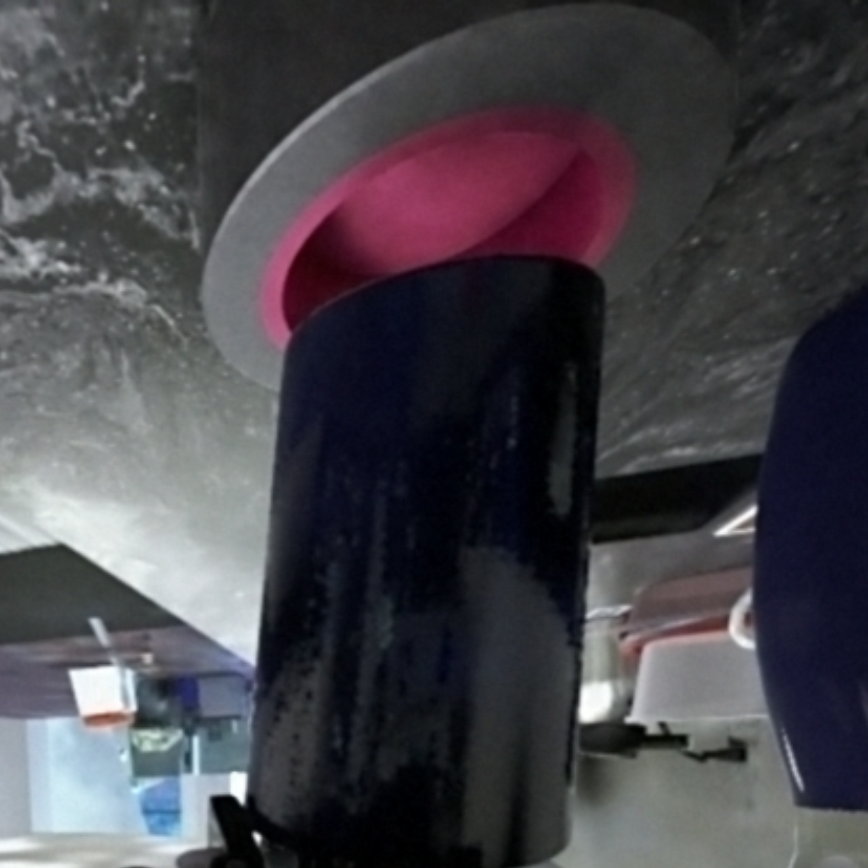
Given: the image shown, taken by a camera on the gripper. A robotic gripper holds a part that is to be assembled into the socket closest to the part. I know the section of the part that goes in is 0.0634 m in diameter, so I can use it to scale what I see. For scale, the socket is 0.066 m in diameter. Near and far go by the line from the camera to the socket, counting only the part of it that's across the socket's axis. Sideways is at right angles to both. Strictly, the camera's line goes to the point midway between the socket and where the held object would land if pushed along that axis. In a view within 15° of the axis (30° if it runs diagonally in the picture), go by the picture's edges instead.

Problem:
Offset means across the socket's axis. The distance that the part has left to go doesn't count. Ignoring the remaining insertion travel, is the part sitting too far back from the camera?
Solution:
No.
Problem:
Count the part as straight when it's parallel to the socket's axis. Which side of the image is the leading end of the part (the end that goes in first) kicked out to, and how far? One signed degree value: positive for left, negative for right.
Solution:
-5°
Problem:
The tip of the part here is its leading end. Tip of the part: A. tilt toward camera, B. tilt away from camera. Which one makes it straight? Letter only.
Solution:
B
